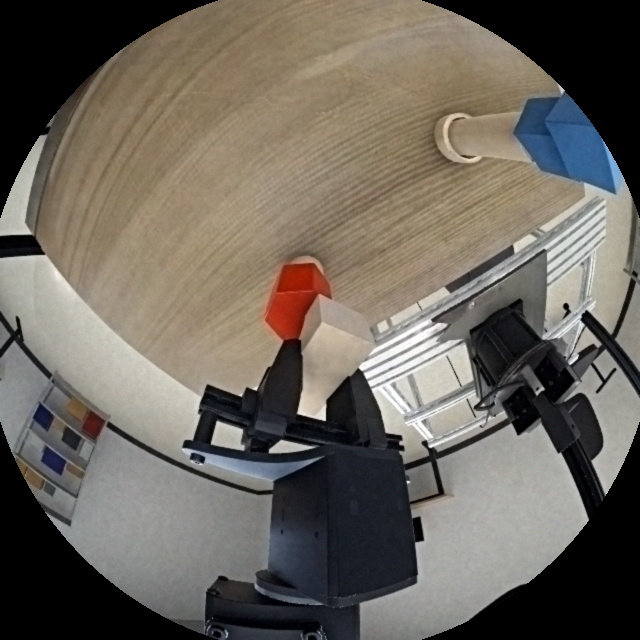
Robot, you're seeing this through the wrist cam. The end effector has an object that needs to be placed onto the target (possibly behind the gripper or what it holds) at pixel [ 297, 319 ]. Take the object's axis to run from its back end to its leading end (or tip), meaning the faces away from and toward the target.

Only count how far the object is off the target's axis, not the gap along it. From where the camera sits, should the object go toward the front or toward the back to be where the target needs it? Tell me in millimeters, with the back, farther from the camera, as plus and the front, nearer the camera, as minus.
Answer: -10.1 mm
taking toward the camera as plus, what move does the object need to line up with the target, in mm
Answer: +10.1 mm
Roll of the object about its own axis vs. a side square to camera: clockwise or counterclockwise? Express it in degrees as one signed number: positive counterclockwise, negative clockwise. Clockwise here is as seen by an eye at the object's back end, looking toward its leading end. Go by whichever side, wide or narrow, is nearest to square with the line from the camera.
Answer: -30
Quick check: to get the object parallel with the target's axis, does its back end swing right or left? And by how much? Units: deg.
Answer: left, 1°
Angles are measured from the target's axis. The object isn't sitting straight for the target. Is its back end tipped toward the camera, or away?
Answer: Toward
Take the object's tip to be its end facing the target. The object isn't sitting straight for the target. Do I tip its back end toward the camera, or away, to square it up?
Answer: Away
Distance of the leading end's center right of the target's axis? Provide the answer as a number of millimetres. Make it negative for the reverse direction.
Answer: 11.2
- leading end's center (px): (315, 345)
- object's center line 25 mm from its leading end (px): (316, 374)
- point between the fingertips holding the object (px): (315, 363)
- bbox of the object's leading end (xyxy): [273, 292, 364, 383]
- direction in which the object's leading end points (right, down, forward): [-0.05, -0.54, 0.84]
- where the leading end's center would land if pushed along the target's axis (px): (315, 332)
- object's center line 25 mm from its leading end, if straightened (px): (315, 377)
